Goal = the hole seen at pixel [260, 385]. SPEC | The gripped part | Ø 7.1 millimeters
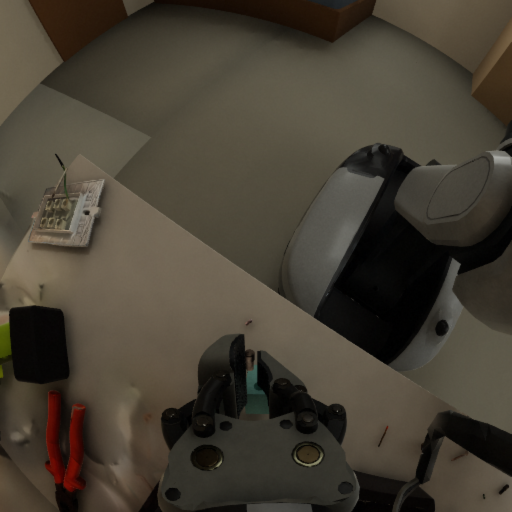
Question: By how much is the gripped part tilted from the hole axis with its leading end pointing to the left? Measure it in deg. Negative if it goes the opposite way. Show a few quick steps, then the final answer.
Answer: Leading end at (249, 369)
10 mm back along its center line: (249, 358)
If it were straight, that would be at (248, 358)
The difference has a component of 0.8 px to the right
At about 1.42 px/mm, that's 0.8 / 1.42 = 0.6 mm
Its back end leans asin(0.6 / 10) = 3° that way, so its leading end points to the left
Final answer: 3
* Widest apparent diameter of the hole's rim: 14 px
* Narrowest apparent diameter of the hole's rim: 9 px
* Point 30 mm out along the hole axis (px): (258, 355)
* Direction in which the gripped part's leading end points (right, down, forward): [0.01, 0.97, 0.25]
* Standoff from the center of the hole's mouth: 17.6 mm
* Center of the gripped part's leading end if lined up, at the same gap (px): (259, 368)
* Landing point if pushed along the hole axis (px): (251, 386)
